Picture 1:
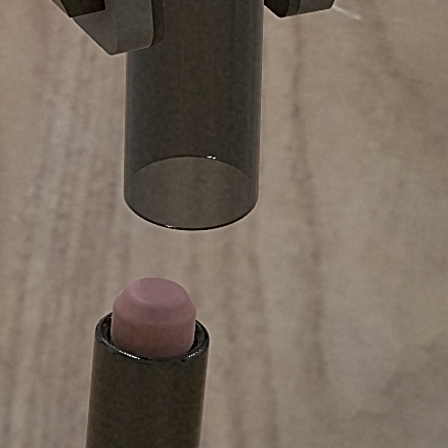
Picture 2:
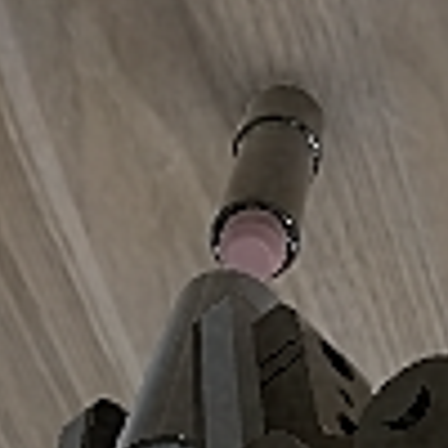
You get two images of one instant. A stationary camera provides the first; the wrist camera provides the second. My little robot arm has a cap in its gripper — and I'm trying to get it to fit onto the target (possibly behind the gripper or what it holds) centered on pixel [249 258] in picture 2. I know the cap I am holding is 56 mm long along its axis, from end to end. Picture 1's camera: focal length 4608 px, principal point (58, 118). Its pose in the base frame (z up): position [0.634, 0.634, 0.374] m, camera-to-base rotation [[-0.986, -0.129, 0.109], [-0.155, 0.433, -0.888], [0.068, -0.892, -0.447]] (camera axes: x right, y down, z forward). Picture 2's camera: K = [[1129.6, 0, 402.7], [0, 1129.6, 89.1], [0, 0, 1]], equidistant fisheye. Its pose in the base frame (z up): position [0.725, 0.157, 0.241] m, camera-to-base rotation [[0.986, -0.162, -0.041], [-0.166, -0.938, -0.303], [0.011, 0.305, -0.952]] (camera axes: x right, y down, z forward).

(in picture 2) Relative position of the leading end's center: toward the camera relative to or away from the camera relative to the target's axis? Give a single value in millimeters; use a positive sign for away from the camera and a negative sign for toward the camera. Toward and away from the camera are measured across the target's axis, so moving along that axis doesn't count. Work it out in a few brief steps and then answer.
Picture 2: leading end at (228, 323), target at (249, 258)
Picture 1: leading end at (190, 193), target at (156, 289)
Let g be the gap along the axis, d the offset away from picture 2's camera, and s the offset to the right in picture 2
s ≈ -0.7 mm
In picture 2 it looks 11.0 mm out along the axis: 0.46 g + 0.89 d = 11.0
In picture 1 it looks 13.6 mm out along the axis: 0.88 g + 0.41 d + 0.25 s = 13.6
Solving: g = 13.0 mm, d = 5.6 mm
Answer: 5.6
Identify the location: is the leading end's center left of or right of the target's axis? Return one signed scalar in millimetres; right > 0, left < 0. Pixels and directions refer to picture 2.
-0.7
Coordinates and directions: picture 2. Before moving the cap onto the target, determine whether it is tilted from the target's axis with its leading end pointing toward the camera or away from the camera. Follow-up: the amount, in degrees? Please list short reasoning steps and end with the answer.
If it were straight, the cap would be seen about 31° from end-on
It's seen about 23° from end-on
Its back end leans 31 - 23 = 8° toward the camera, so its leading end points away from the camera
Answer: Away, 8°
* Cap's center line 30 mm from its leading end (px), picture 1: (195, 7)
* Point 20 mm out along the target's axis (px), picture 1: (167, 161)
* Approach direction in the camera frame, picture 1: [-0.07, 0.89, 0.45]
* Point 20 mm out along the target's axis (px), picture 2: (235, 316)
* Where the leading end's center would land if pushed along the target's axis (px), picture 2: (238, 285)
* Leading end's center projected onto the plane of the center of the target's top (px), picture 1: (183, 276)
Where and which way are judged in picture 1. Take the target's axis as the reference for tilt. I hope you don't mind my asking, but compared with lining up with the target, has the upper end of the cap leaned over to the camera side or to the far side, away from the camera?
Camera side
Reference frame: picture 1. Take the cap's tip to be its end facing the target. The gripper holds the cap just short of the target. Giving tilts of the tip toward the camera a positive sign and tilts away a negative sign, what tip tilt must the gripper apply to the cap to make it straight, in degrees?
+6°
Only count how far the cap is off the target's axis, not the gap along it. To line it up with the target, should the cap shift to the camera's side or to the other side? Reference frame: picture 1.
the camera's side
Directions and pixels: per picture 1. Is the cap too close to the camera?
No.
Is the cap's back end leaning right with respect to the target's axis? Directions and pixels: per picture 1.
No
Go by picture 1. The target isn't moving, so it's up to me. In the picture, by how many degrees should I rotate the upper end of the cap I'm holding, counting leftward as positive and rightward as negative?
-3°
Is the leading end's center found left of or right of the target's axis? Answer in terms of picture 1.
Right
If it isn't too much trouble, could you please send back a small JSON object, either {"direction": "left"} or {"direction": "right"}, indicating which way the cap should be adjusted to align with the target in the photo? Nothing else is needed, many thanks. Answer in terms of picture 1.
{"direction": "left"}
